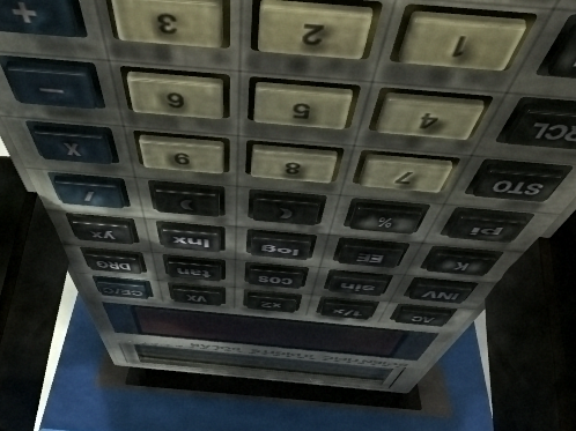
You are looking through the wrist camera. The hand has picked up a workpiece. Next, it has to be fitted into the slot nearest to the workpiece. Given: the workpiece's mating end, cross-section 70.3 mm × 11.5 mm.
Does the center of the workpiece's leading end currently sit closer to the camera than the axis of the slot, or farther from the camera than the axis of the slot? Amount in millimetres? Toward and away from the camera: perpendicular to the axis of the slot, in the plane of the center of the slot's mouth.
0.0 mm

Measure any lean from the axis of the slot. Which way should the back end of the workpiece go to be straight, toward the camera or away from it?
Away from the camera, by 15°.

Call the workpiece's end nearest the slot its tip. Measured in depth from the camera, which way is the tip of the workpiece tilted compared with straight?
Away from the camera

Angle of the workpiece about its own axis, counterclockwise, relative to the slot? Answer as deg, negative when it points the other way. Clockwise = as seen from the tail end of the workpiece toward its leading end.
-1

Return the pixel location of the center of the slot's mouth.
[273, 374]

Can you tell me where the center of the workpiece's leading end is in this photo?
[261, 357]

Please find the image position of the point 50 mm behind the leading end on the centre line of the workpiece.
[275, 269]

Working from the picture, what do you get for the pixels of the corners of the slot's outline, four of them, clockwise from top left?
[134, 339], [415, 364], [421, 410], [125, 384]

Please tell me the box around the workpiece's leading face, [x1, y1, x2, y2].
[114, 323, 408, 394]

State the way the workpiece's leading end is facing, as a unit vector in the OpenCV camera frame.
[-0.01, 0.42, 0.91]

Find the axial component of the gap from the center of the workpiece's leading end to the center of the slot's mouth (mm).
6.4 mm

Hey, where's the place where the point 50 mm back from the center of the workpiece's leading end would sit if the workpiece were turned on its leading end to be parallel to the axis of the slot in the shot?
[282, 209]

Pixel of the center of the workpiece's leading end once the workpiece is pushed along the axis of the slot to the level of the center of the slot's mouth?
[260, 371]
